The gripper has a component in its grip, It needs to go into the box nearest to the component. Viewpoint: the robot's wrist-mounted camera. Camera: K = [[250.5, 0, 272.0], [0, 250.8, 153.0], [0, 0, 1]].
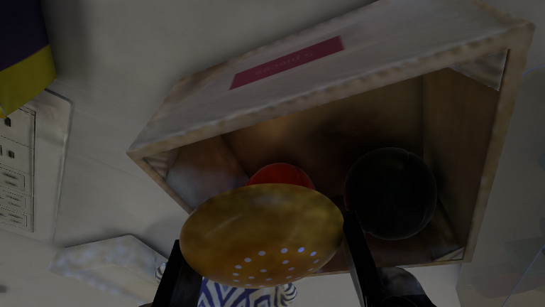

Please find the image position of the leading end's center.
(263, 231)
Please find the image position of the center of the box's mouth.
(328, 216)
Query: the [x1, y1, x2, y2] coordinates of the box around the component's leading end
[183, 180, 338, 264]
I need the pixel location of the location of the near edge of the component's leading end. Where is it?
(255, 181)
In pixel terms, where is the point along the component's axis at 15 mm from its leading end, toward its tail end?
(266, 263)
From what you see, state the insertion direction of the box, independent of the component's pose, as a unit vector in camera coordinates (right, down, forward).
[0.07, -0.67, 0.74]
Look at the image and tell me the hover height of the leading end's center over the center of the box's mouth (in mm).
9.0
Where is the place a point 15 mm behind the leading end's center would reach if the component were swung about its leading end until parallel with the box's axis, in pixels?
(260, 263)
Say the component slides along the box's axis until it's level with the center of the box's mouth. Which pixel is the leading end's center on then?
(265, 214)
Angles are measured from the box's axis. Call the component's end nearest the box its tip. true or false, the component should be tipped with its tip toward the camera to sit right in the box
false
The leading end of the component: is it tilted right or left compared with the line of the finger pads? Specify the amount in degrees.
2° left
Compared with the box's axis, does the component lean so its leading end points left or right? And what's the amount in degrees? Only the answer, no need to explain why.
10° left
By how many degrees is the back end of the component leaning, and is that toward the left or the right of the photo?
10°, toward the right.
